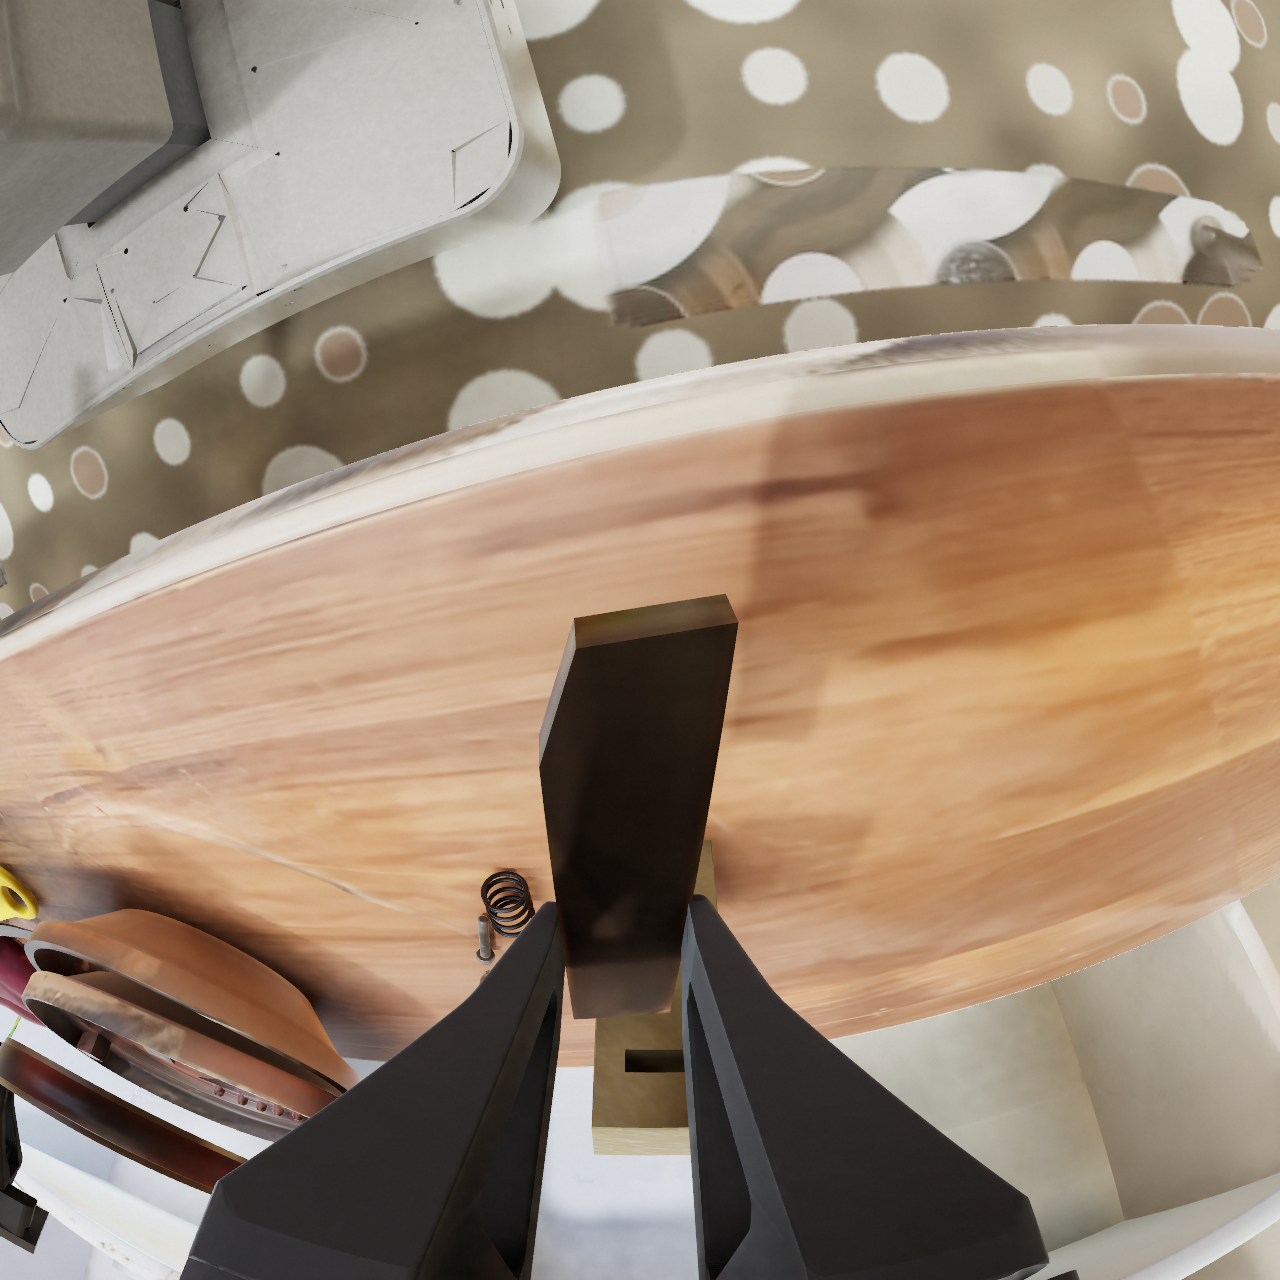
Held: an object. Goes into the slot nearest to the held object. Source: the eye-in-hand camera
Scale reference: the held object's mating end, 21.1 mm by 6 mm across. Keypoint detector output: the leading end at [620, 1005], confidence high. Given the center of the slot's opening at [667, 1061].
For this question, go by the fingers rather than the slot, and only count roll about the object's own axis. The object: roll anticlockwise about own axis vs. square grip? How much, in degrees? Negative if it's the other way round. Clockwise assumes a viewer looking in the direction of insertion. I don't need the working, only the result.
7
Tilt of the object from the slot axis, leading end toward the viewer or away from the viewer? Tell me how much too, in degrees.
toward, 1 deg
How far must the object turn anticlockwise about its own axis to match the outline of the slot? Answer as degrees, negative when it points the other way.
-7
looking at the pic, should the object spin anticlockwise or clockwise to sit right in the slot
clockwise
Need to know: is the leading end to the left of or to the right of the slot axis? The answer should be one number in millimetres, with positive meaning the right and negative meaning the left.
-12.9
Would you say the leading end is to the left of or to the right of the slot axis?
left
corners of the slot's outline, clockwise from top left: [625, 1049], [708, 1049], [709, 1071], [624, 1072]
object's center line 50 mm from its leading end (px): [625, 879]
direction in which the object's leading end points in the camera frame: [-0.04, 0.83, 0.56]
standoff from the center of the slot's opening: 34.4 mm
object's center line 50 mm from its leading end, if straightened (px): [627, 882]
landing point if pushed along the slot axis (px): [617, 1053]
